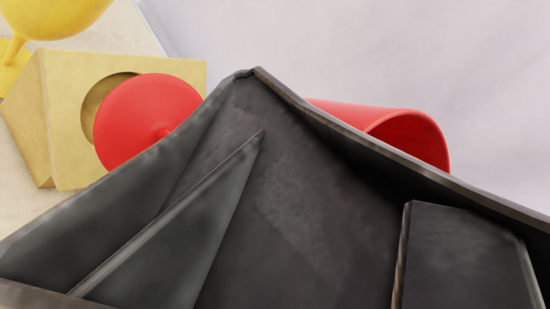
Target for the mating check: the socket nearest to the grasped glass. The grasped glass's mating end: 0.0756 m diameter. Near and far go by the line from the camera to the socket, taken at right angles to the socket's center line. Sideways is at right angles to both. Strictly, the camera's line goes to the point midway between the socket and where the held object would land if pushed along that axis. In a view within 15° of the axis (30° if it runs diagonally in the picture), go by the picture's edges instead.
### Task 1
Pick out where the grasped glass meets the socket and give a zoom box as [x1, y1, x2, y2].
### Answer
[0, 0, 280, 280]
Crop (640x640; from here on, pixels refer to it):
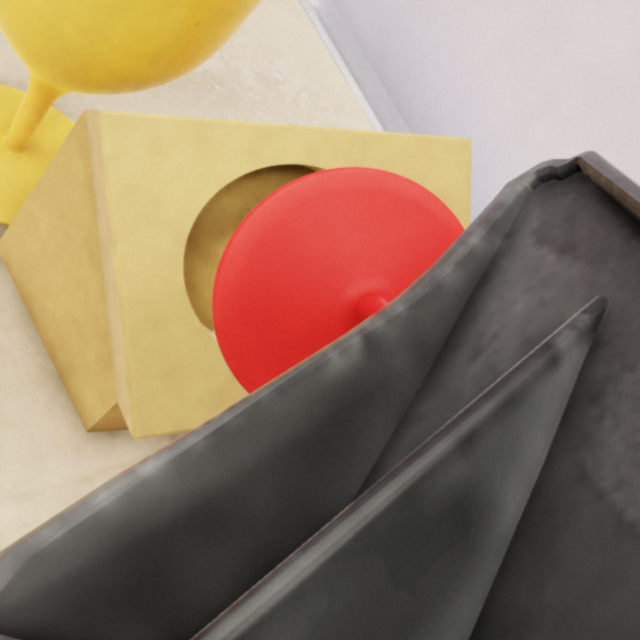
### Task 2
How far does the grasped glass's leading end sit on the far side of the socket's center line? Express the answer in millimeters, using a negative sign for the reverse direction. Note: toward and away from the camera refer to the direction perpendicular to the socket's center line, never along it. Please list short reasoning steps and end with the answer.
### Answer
Leading end at x=358, y=302, socket at x=301, y=270
Gap along the axis ≈ 82.7 mm
Pushed straight in, it lands at x=276, y=257
Its miss has a component of 27.7 px towards the camera
Scale that way ≈ 2.81 px/mm
Offset = 27.7 / 2.81 = 9.9 mm
Answer: -9.9
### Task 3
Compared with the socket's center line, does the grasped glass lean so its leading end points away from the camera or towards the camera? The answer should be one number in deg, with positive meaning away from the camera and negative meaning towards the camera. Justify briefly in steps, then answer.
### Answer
If it were straight, the grasped glass would be seen about 23° from end-on
It's seen about 24° from end-on
Its rear end leans 24 - 23 = 1° away from the camera, so its leading end points towards the camera
Answer: -1
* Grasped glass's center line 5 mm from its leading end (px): x=365, y=306
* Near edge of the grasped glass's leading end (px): x=231, y=233
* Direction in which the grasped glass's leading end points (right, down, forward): [-0.64, -0.26, 0.72]
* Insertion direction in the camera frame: [-0.63, -0.25, 0.74]
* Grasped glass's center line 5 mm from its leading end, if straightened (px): x=364, y=306
